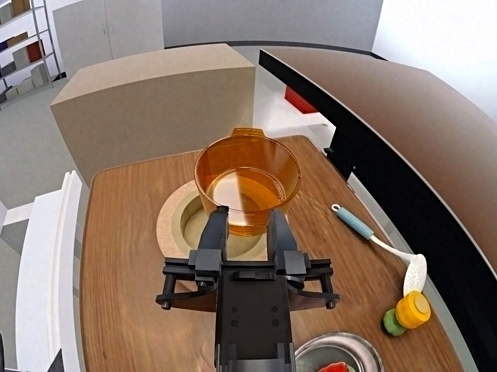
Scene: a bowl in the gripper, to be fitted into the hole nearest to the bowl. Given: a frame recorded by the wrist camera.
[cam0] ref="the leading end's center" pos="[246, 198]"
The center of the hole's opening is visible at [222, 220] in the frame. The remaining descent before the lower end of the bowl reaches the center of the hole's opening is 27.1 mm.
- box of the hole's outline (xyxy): [180, 189, 264, 258]
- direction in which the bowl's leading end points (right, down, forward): [-0.05, 0.62, 0.78]
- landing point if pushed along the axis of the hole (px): [244, 215]
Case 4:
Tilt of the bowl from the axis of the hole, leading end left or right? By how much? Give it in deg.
right, 1°
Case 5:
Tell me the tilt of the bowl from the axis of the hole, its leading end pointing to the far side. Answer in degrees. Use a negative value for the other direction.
5
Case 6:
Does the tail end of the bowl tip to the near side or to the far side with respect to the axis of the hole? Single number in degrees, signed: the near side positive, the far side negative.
5
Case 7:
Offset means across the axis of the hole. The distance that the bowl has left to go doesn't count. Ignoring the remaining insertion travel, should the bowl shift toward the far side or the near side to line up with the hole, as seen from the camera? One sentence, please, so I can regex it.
It should shift toward the near side.
